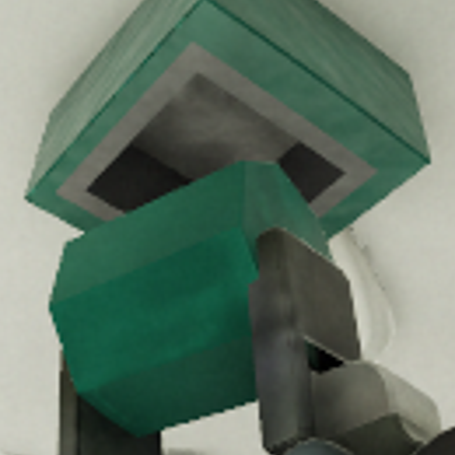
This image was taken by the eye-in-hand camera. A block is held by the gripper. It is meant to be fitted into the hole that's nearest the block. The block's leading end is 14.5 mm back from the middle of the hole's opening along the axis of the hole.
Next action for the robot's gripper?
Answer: Turn the block 19° counterclockwise, as seen from its back end. Then push it straight in.
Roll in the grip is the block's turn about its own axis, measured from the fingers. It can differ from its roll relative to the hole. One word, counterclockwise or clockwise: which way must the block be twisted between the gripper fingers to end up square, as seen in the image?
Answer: counterclockwise
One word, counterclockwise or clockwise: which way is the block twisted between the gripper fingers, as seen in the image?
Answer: clockwise
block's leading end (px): x=211, y=228
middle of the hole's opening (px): x=213, y=181
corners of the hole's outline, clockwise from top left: x=197, y=71, x=346, y=173, x=225, y=270, x=84, y=190
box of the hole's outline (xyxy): [84, 71, 346, 270]
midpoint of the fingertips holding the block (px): x=197, y=301
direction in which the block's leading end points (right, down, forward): [0.09, -0.69, 0.72]
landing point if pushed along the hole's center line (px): x=214, y=180
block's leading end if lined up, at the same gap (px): x=209, y=229
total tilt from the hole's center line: 2°
